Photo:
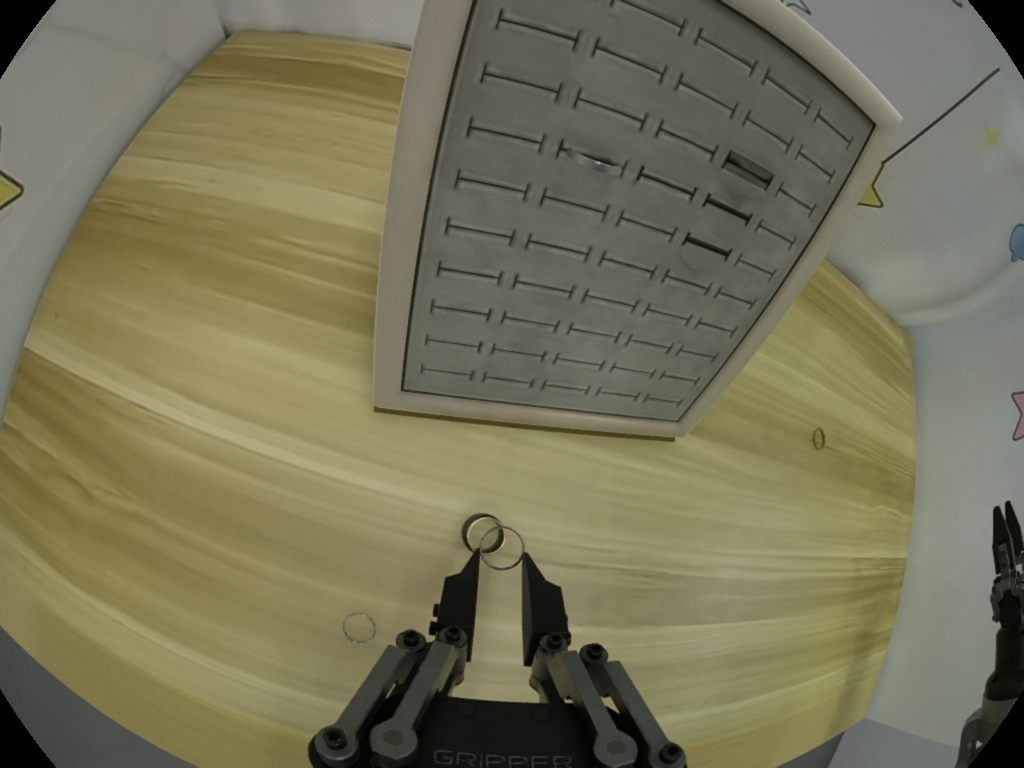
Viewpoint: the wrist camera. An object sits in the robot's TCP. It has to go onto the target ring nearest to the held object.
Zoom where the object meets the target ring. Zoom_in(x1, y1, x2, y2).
zoom_in(440, 490, 540, 590)
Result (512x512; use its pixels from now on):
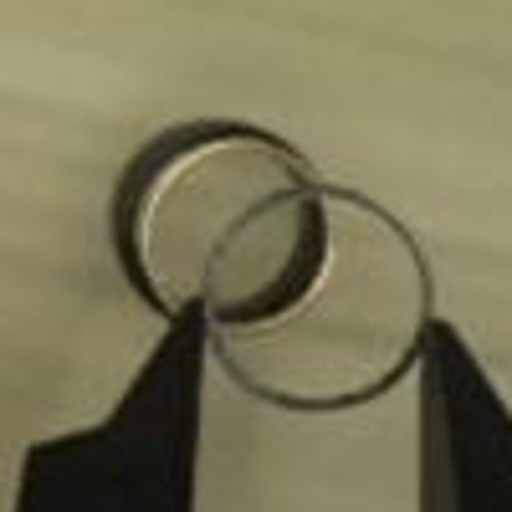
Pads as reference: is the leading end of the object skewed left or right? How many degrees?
Hard to tell from this view: probably between 23° left and 21° right. I'd look again from closer, or from another side.
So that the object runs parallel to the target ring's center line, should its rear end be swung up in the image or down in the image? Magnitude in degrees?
6° down
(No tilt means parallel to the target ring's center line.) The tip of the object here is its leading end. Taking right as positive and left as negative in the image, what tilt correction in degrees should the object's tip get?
-12°
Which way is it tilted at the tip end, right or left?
right
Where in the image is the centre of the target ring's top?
(242, 239)
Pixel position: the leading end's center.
(317, 297)
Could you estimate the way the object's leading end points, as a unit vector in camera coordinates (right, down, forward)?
[-0.07, 0.30, 0.95]
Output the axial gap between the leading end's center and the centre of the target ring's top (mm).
32.0
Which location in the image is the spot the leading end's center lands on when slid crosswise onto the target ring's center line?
(320, 294)
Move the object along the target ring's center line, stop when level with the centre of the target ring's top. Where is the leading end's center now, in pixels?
(239, 242)
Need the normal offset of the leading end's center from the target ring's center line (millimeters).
0.4
